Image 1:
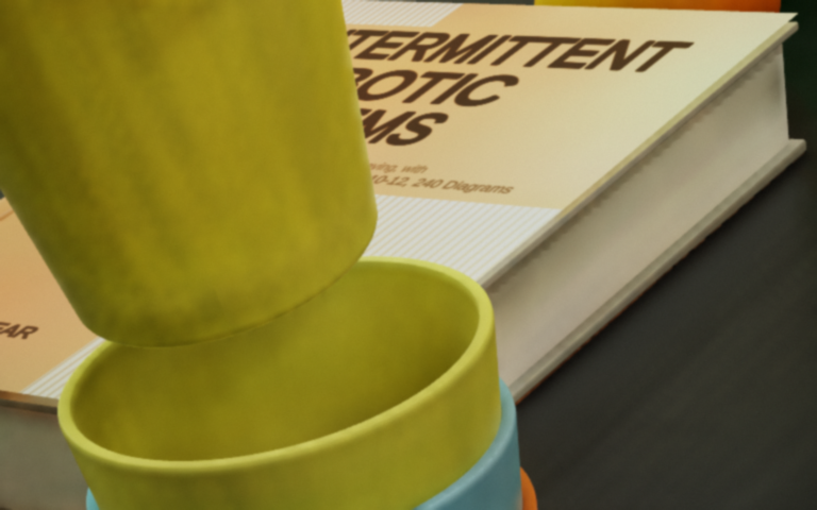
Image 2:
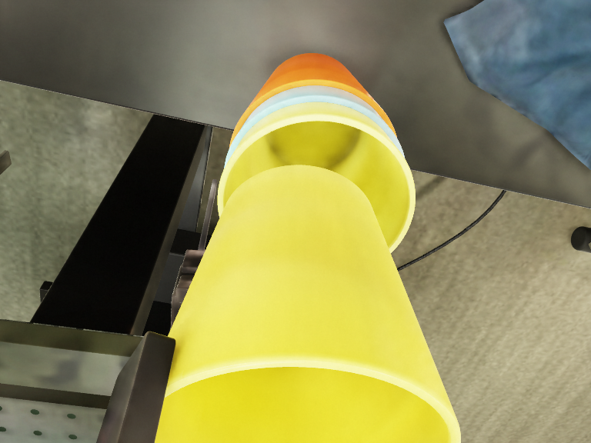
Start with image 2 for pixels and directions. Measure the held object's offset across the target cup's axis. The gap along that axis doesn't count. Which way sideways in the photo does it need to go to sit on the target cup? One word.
right
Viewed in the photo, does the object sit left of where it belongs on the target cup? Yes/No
Yes
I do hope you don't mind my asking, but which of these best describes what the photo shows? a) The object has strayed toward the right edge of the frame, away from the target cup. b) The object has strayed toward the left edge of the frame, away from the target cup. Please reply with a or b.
b
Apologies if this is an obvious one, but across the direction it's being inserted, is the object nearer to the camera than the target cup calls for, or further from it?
nearer
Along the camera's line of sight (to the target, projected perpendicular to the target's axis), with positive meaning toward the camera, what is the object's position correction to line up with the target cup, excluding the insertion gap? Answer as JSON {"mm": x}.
{"mm": -3.2}
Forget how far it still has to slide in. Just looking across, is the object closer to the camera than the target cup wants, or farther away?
closer
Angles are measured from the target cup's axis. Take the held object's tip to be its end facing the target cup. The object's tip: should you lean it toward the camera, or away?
away
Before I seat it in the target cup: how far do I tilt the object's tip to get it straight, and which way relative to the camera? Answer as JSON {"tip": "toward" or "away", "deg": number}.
{"tip": "away", "deg": 7}
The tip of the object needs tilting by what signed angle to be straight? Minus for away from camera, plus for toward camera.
-7°
